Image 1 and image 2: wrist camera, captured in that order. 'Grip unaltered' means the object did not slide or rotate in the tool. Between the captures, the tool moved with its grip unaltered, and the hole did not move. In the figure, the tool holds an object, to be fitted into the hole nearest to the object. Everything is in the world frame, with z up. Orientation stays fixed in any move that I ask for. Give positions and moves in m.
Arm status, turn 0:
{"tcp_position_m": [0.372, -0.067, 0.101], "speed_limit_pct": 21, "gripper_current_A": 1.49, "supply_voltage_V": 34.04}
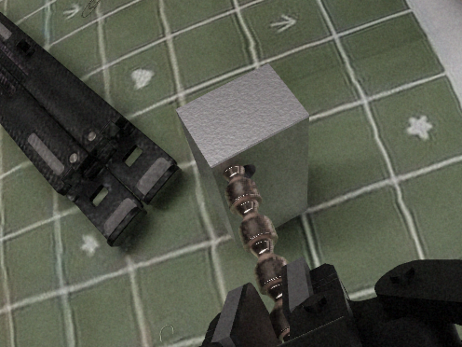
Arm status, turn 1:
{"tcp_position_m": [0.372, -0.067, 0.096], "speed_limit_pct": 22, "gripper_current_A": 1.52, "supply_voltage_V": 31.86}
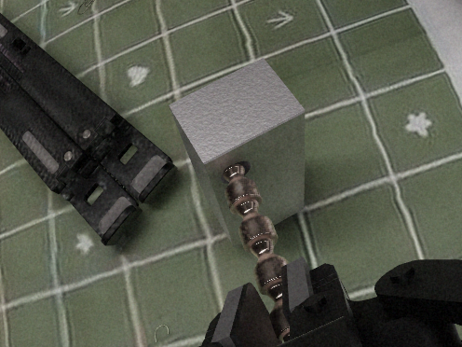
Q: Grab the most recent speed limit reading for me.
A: 22%
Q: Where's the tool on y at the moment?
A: -0.067 m
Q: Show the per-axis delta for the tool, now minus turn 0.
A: [0.000, 0.000, -0.005]
